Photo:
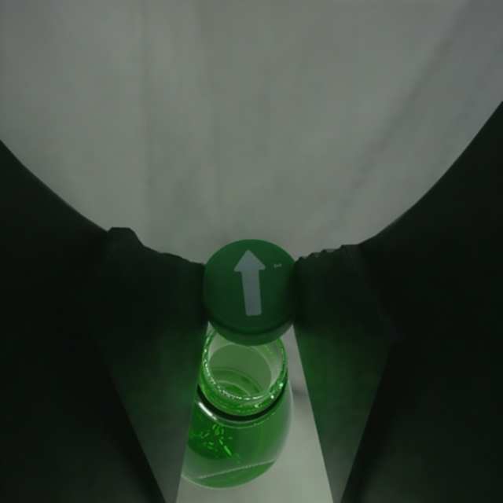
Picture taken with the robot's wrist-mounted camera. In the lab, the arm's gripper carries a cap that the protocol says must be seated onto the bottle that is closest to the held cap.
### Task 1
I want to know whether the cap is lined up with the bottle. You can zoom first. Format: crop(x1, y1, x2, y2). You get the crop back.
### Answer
crop(140, 210, 390, 460)
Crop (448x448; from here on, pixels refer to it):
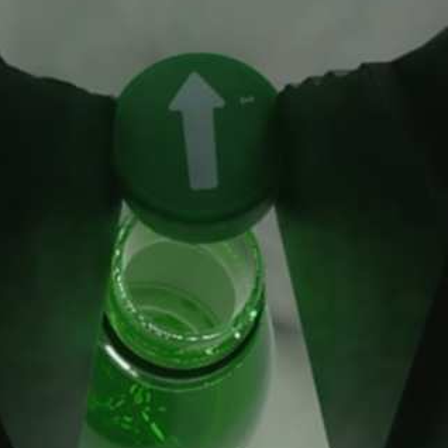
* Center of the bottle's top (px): (189, 261)
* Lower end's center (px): (200, 158)
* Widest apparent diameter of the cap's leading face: 171 px
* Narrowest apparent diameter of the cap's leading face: 161 px
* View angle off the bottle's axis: 20 deg
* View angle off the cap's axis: 21 deg
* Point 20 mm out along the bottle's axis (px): (208, 211)
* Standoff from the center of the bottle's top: 3.6 mm
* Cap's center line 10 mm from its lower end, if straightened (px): (208, 128)

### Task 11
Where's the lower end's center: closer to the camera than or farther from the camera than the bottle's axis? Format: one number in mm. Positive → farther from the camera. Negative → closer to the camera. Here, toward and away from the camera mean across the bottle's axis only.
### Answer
16.7

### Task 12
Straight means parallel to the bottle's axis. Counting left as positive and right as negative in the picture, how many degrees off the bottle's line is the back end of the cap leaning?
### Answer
6°

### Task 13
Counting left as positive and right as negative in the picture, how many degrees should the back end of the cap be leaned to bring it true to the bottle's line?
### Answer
-6°

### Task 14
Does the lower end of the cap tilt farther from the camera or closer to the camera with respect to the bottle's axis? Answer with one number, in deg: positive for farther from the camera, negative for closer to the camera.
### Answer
10

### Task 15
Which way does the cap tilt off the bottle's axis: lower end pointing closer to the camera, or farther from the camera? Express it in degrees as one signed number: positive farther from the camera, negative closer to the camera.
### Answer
10
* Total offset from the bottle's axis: 17.1 mm
